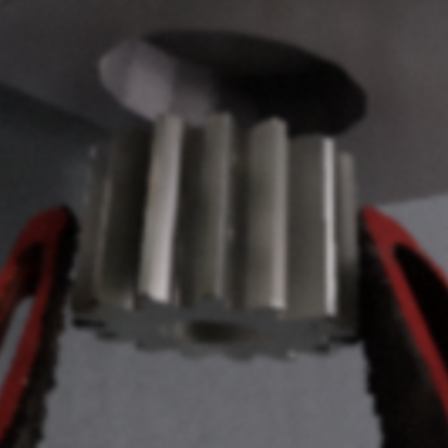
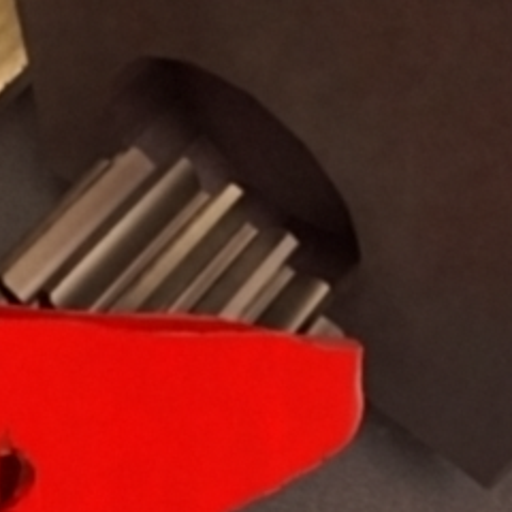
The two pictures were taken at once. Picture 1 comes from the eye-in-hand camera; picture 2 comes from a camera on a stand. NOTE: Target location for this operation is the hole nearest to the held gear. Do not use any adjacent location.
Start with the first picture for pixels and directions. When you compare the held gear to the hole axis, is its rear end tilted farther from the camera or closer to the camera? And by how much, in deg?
closer, 2 deg
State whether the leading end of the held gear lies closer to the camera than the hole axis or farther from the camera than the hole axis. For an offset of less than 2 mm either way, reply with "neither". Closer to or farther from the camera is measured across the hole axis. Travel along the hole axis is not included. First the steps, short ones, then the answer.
The first picture: leading end at (222,165), hole at (231,93)
The second picture: leading end at (212,268), hole at (229,183)
Let g be the gap along the axis, d the offset away from the first picture's camera, and s the offset to the right in the first picture
s ≈ 0.2 mm
In the first picture it looks 11.4 mm out along the axis: 0.92 g + 0.4 d = 11.4
In the second picture it looks 6.4 mm across the axis (right is positive): 0.86 d + 0.52 s = 6.4
Solving: g = 9.2 mm, d = 7.3 mm
=> farther
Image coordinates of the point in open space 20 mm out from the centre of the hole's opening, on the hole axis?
(214,218)
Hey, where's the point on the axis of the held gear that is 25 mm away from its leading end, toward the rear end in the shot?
(214,331)
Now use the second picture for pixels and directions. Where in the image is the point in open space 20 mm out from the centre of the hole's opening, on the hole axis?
(132,283)
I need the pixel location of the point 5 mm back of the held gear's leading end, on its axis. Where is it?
(190,293)
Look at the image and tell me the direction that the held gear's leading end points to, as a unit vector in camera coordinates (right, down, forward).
[0.61, -0.71, 0.34]
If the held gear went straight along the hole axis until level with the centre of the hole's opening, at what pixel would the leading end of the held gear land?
(254,224)
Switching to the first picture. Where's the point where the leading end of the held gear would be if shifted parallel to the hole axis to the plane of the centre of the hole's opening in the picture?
(230,111)
